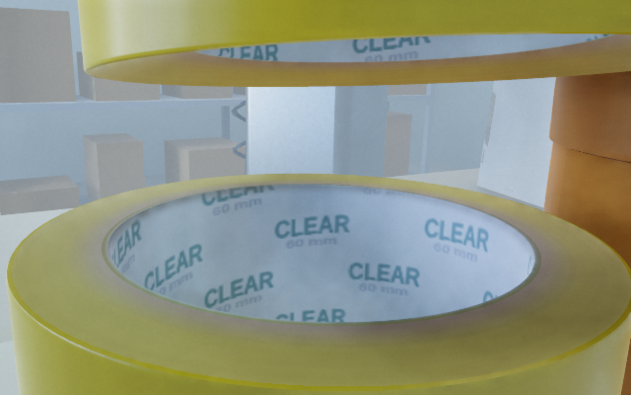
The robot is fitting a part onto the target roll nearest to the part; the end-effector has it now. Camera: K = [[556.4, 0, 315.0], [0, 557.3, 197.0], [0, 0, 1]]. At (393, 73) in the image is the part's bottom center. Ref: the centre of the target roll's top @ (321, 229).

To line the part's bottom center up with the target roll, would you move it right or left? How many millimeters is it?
13.6 mm left
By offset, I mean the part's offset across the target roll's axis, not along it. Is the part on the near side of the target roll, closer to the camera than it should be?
No
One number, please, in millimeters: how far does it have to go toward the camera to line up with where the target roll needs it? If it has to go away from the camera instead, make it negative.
+7.4 mm
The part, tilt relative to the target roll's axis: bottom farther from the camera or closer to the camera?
Closer
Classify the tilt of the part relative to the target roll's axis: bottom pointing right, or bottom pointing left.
Right
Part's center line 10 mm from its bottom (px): (393, 23)
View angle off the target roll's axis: 73 degrees
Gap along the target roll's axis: 32.2 mm
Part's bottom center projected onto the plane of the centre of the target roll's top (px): (384, 222)
